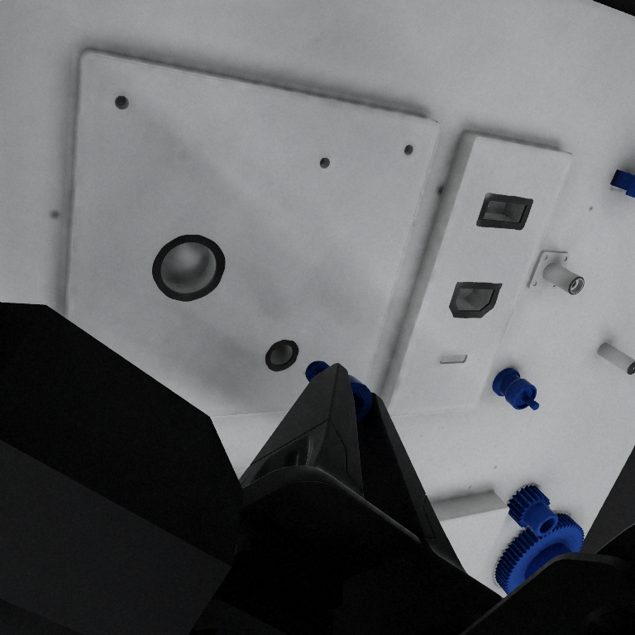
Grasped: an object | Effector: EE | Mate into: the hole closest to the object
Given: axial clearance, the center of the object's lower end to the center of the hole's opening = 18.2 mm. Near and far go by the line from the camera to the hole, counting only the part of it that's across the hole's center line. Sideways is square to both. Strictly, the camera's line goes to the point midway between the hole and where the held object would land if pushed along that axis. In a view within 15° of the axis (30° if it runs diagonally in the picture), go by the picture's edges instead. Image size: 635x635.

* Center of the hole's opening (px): (282,355)
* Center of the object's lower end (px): (317,371)
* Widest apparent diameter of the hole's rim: 25 px
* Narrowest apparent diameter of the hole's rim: 19 px
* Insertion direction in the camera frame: [-0.42, -0.46, 0.78]
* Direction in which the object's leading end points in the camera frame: [-0.37, -0.24, 0.90]
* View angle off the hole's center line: 39°
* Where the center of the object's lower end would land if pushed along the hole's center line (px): (295,344)
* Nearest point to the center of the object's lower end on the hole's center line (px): (302,383)

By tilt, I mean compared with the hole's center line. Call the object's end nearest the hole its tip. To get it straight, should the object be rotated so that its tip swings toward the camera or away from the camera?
Toward the camera
